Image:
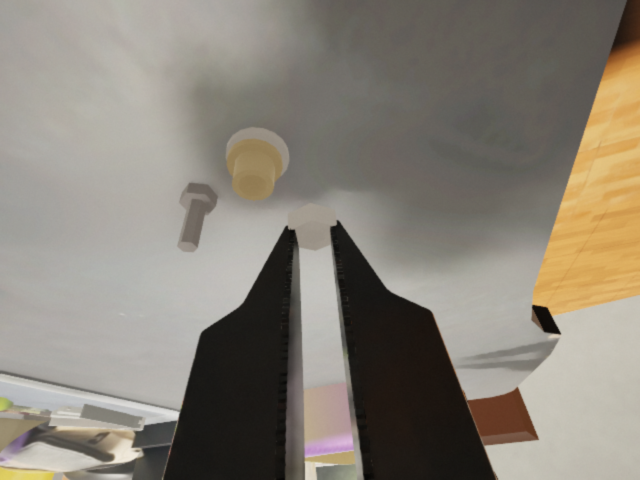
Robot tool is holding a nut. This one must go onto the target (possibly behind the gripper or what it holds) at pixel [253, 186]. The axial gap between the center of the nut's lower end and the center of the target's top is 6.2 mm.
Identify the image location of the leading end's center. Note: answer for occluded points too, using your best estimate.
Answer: (312,219)
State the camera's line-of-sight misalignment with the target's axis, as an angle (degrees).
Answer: 43°
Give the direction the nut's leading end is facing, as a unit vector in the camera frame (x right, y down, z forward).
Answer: [-0.07, -0.84, 0.54]
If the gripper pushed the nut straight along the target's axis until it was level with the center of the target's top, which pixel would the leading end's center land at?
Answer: (311,201)
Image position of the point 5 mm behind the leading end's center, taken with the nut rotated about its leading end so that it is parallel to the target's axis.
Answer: (313,235)
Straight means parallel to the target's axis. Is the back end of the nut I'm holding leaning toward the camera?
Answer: No.
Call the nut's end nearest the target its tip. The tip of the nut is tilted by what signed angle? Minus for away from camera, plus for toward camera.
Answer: +4°
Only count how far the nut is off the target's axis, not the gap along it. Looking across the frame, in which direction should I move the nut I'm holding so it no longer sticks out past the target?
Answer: To the left.
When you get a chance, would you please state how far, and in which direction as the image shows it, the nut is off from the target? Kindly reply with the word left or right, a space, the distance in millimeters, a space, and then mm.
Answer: right 14.4 mm
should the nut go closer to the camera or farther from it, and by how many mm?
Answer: closer to the camera, 4.7 mm
